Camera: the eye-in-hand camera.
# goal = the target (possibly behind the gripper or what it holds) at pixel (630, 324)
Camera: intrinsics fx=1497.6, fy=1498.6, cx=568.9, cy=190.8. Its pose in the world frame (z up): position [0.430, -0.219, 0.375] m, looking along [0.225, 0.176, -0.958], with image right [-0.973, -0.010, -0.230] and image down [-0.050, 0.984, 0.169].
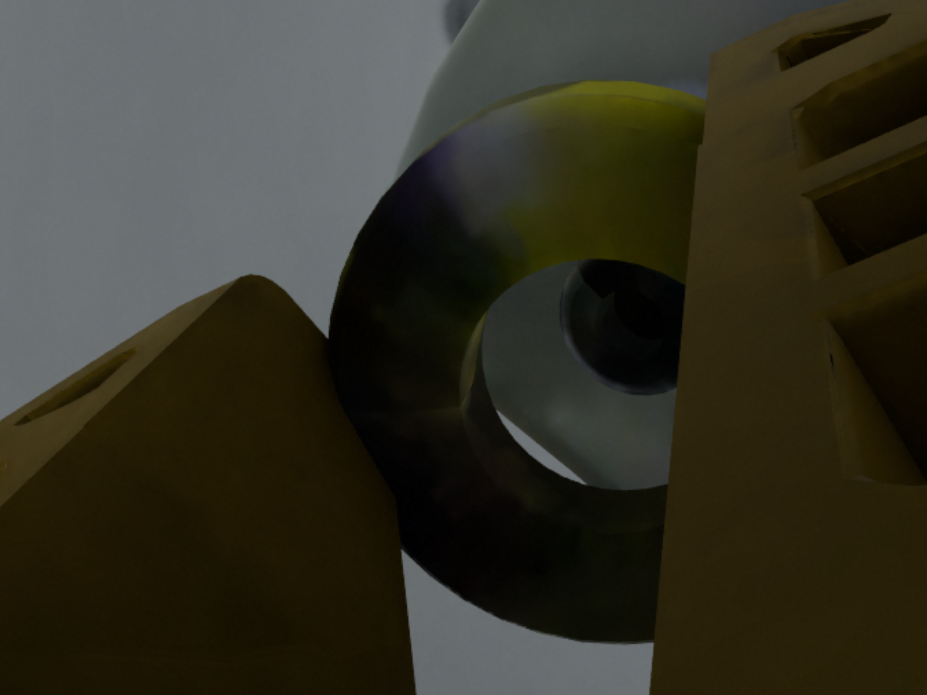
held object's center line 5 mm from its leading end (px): (600, 397)
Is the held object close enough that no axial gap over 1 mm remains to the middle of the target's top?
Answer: no
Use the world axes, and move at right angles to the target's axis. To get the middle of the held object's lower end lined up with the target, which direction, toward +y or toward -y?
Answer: +y
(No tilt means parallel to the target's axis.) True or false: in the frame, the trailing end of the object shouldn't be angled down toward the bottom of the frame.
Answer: True
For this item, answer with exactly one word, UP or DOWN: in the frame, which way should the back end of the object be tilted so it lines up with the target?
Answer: UP
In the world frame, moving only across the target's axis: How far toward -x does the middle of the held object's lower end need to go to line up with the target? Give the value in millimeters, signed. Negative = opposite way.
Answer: -2
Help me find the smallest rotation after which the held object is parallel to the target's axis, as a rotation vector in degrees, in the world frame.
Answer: [9, 5, 0]
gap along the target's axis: 15 mm
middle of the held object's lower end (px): (610, 361)
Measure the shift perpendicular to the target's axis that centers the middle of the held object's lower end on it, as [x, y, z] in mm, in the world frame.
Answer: [1.6, 1.7, 0.0]
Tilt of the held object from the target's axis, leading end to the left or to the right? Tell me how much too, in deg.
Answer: left, 5°
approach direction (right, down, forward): [0.23, -0.17, 0.96]
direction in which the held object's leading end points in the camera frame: [0.14, -0.32, 0.94]
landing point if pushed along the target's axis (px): (652, 303)
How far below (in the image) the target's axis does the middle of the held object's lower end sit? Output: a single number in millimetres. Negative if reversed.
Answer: -2
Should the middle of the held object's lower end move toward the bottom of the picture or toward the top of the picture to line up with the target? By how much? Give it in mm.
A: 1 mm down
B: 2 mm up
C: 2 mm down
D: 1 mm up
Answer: C
